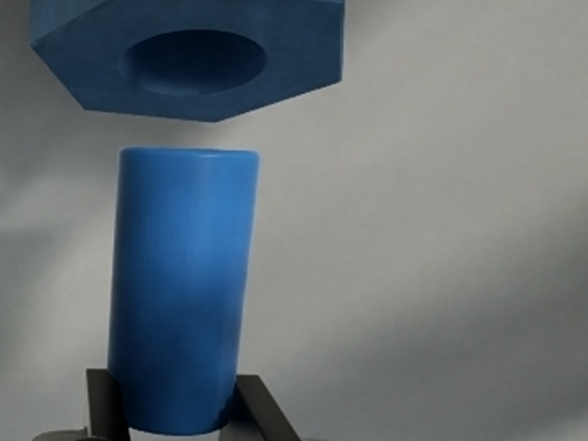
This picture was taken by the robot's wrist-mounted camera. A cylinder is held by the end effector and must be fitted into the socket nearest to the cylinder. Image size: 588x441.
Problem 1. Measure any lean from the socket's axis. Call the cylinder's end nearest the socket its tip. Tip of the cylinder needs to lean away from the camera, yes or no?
Yes
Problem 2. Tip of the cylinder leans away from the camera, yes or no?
No
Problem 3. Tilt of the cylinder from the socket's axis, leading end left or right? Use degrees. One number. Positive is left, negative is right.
-3
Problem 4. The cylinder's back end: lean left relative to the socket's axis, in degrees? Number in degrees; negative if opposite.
3
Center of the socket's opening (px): (191, 65)
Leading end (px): (189, 148)
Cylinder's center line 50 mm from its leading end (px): (169, 382)
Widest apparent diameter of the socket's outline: 149 px
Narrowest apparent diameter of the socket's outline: 65 px
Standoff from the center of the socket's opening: 15.9 mm
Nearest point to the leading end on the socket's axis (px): (188, 144)
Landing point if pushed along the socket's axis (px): (191, 70)
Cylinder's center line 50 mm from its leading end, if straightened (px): (181, 394)
